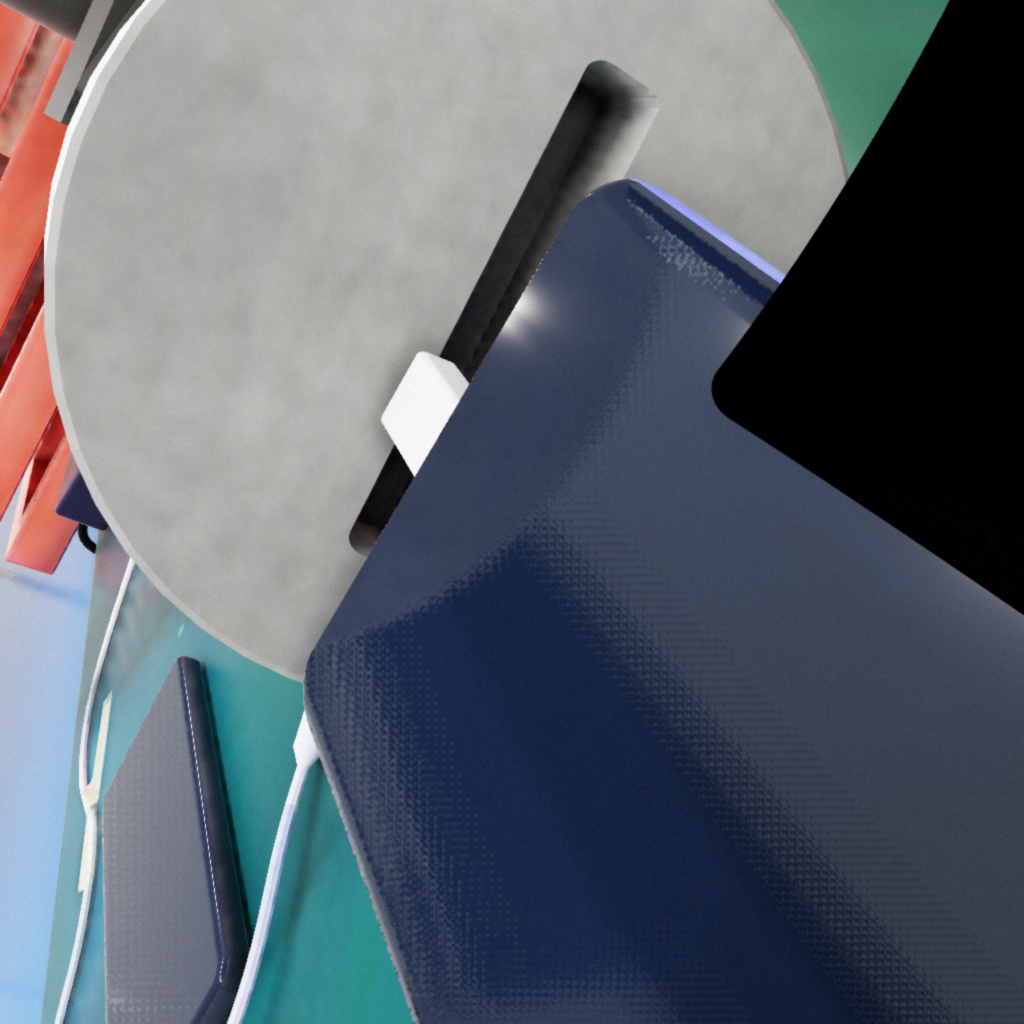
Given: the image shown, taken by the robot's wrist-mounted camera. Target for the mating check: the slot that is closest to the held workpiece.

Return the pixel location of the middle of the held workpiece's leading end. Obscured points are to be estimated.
[416, 390]
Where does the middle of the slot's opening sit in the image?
[501, 326]
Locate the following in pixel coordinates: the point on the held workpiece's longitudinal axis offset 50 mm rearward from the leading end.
[581, 635]
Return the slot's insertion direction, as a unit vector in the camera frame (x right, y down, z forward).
[-0.35, -0.32, 0.88]
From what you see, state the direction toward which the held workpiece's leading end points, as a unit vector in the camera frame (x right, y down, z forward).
[-0.37, -0.54, 0.75]
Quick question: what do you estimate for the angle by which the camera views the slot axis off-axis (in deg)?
23 degrees
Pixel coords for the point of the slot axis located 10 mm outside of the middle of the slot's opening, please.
[529, 341]
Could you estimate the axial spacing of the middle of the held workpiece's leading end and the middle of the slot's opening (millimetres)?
1.5 mm
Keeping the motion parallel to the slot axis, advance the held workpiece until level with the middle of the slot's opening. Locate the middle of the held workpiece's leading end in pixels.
[413, 387]
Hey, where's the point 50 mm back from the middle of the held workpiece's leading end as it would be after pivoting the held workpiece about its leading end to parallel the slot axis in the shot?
[574, 520]
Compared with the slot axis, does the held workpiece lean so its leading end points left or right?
Left
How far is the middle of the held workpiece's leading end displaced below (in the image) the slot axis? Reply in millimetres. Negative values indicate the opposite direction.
7.0
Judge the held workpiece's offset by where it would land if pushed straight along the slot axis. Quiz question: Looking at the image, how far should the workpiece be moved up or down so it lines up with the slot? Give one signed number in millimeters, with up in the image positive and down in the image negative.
+7.0 mm
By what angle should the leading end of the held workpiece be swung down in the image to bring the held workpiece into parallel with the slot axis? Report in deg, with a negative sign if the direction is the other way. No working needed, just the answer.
14
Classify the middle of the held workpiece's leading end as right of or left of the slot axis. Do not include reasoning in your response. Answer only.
Left
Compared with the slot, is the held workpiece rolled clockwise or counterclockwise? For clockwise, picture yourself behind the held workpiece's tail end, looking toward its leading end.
Counterclockwise
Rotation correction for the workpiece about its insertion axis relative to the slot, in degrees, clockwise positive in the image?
+2
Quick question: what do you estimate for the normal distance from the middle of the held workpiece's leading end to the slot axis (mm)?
13.9 mm
